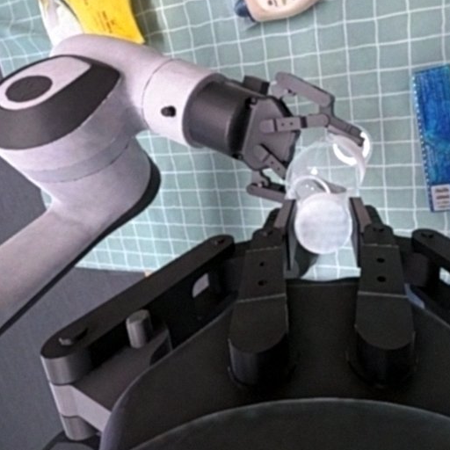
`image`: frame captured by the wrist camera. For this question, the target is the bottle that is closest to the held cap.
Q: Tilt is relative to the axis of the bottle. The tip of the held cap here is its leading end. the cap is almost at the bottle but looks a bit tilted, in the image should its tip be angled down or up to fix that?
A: its tip should be angled up.
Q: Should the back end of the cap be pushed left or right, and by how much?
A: Left, 14.9°
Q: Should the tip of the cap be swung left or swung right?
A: It should be swung right.
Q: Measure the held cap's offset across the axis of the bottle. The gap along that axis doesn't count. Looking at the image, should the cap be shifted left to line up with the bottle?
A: Yes
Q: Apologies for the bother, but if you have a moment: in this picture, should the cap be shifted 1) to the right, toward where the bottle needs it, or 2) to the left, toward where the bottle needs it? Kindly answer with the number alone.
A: 2
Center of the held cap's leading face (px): [323, 218]
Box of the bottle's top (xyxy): [284, 184, 322, 222]
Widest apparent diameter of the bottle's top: 40 px
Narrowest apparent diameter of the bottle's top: 36 px
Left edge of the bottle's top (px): [284, 202]
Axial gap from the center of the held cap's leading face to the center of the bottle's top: 19 mm
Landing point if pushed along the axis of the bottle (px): [330, 205]
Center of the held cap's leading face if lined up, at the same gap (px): [292, 216]
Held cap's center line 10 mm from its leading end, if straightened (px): [318, 226]
